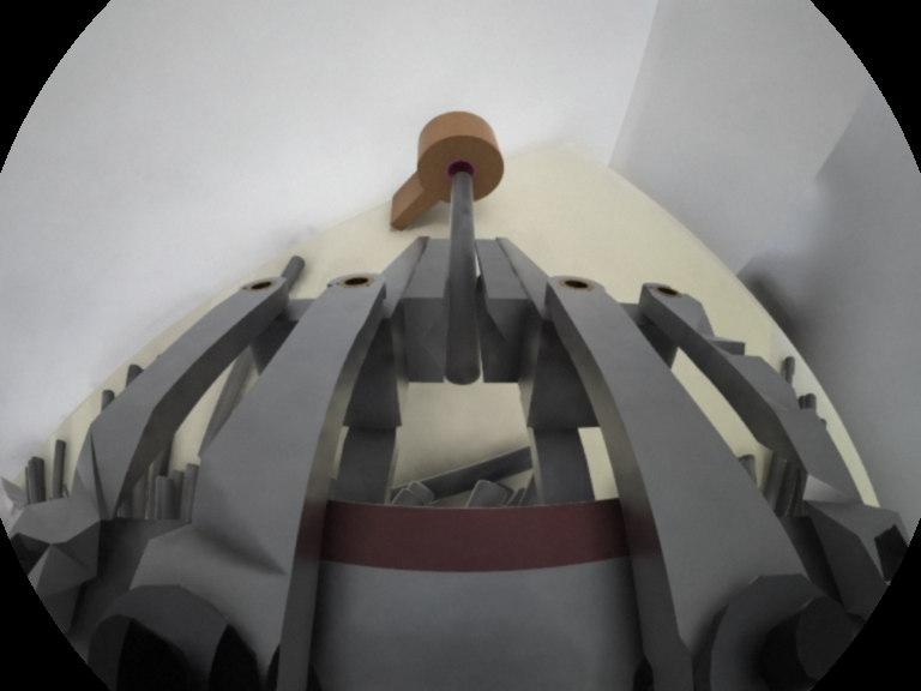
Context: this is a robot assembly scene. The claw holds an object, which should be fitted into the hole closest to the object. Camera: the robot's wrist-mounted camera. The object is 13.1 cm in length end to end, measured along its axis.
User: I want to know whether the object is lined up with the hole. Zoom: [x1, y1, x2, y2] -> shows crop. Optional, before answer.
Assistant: [410, 140, 530, 260]
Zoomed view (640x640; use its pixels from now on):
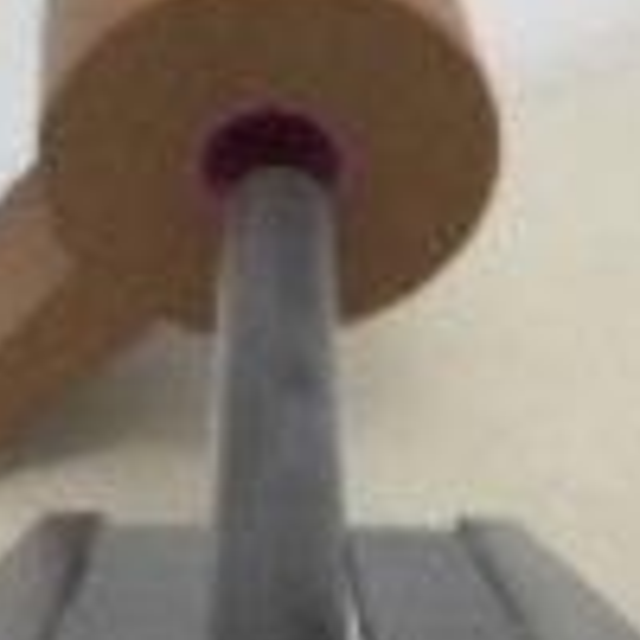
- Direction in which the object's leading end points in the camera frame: [0.00, -0.79, 0.61]
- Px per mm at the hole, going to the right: 9.1
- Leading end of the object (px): (277, 206)
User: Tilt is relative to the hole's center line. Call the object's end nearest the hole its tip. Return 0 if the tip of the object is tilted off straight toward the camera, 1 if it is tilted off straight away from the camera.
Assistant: 1
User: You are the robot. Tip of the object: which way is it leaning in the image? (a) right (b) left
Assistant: a
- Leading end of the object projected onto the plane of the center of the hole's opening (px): (271, 169)
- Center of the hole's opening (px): (270, 168)
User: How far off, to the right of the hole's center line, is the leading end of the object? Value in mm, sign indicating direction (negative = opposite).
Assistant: 0
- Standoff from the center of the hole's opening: 7 mm
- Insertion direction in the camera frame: [-0.07, -0.89, 0.45]
